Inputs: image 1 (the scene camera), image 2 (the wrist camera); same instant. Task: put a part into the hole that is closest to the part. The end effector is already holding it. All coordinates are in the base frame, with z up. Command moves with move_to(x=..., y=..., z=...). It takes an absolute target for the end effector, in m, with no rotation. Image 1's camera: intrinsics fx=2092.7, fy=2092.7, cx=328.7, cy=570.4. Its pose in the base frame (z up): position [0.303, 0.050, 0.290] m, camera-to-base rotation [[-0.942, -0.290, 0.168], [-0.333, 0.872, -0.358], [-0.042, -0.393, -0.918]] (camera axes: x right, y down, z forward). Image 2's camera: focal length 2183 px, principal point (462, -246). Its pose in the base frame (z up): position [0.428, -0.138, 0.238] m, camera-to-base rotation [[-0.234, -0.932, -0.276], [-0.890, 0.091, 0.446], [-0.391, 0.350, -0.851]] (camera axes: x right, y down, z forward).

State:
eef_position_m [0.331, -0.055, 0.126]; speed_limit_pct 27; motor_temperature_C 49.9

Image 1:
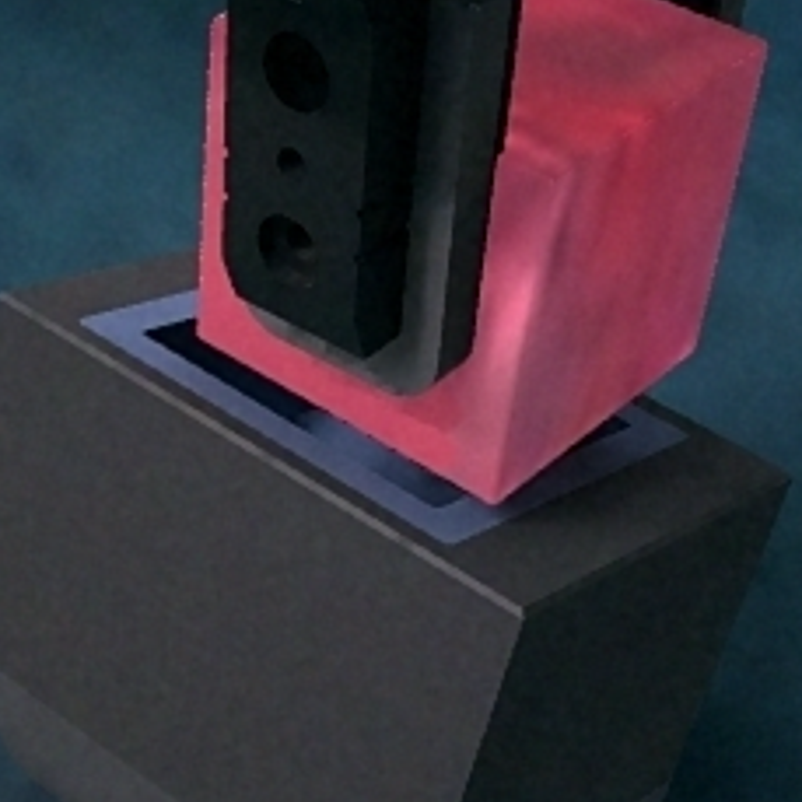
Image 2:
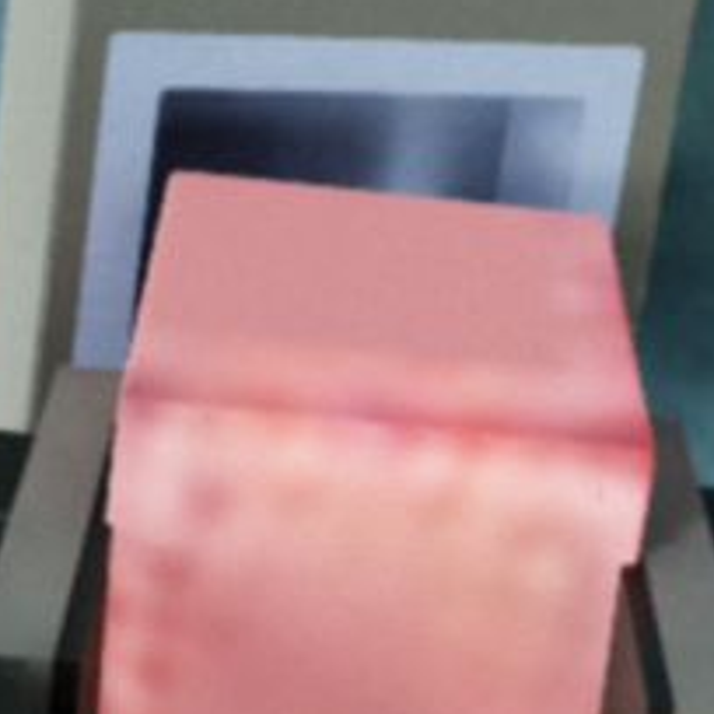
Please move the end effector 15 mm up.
move_to(x=0.331, y=-0.055, z=0.141)

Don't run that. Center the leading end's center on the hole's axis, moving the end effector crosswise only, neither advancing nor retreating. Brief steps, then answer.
Now at [0.331, -0.055, 0.126]
Move by [0.005, -0.001, -0.001]
x: 0.331 + 0.005 = 0.336
y: -0.055 - 0.001 = -0.056
z: 0.126 - 0.001 = 0.125
So: move_to(x=0.336, y=-0.056, z=0.125)
